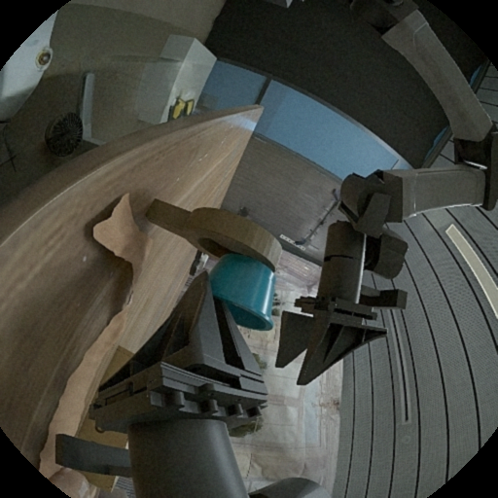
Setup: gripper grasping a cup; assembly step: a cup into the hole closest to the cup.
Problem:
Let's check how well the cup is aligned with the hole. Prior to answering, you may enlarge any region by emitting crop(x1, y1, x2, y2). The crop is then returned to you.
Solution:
crop(170, 140, 370, 340)
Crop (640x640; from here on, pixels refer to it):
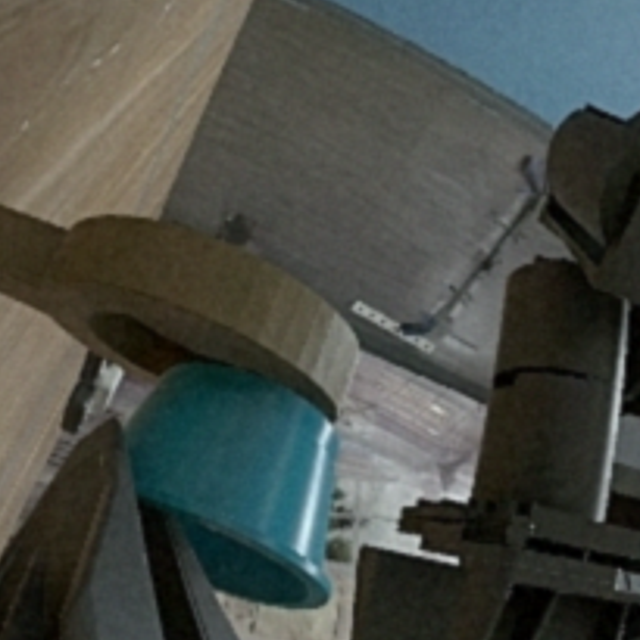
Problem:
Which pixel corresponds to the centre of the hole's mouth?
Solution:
[182, 364]
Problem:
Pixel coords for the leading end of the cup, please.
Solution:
[247, 419]
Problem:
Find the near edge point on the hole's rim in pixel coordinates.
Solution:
[187, 334]
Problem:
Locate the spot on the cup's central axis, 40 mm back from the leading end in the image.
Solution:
[193, 546]
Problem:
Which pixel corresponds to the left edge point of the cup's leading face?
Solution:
[159, 380]
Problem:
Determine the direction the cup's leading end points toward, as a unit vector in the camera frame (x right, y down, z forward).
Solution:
[0.34, -0.79, 0.51]
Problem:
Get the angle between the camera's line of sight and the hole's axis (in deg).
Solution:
76°
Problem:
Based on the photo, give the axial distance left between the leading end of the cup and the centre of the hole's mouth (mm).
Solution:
8.2 mm
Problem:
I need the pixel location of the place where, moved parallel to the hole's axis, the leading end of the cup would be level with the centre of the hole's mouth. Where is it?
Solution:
[257, 394]
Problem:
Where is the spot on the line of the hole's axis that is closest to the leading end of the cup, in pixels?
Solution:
[171, 389]
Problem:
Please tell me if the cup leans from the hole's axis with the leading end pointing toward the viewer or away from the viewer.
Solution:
away
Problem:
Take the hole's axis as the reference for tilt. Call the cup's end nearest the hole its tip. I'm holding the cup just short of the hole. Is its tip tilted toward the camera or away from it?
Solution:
Away from the camera.
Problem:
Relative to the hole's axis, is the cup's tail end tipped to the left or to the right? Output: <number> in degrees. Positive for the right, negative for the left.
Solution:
-1
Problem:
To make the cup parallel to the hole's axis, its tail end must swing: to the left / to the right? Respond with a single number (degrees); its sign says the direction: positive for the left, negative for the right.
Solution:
-1
